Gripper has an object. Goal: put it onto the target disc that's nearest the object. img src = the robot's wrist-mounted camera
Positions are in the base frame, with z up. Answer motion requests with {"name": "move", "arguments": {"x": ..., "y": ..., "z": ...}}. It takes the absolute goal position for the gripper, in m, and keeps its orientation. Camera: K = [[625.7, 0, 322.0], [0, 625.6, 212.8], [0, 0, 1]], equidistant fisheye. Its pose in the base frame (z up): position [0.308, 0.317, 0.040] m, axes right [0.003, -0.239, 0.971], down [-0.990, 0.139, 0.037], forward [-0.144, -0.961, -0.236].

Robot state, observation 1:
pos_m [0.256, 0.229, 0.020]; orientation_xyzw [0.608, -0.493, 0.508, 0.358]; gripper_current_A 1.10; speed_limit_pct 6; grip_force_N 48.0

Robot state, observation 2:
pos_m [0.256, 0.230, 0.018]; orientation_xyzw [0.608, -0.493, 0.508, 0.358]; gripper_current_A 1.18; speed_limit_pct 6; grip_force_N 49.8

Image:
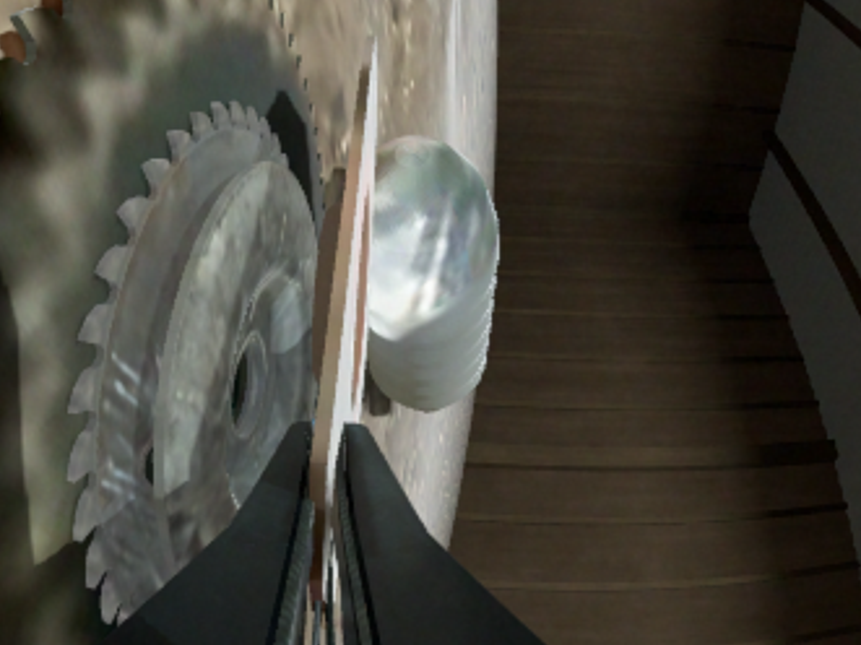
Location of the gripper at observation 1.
[0.256, 0.229, 0.020]
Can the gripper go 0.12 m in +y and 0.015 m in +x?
{"name": "move", "arguments": {"x": 0.271, "y": 0.350, "z": 0.018}}
